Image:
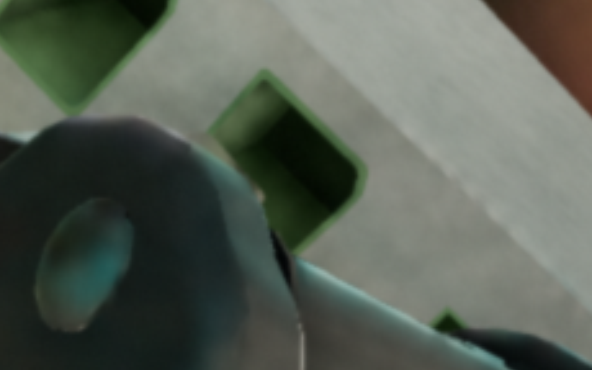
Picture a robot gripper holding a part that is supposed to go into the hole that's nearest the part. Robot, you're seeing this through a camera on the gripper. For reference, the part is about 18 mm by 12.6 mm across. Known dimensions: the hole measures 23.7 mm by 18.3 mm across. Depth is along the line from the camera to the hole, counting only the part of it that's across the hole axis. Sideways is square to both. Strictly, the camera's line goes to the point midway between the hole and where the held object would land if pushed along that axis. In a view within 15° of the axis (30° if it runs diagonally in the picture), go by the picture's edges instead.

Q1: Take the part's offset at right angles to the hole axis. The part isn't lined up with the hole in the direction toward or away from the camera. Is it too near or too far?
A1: Too far

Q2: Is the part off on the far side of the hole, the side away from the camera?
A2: Yes

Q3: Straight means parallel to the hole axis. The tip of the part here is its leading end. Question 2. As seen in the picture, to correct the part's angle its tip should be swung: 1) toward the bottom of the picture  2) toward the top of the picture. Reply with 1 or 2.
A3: 2
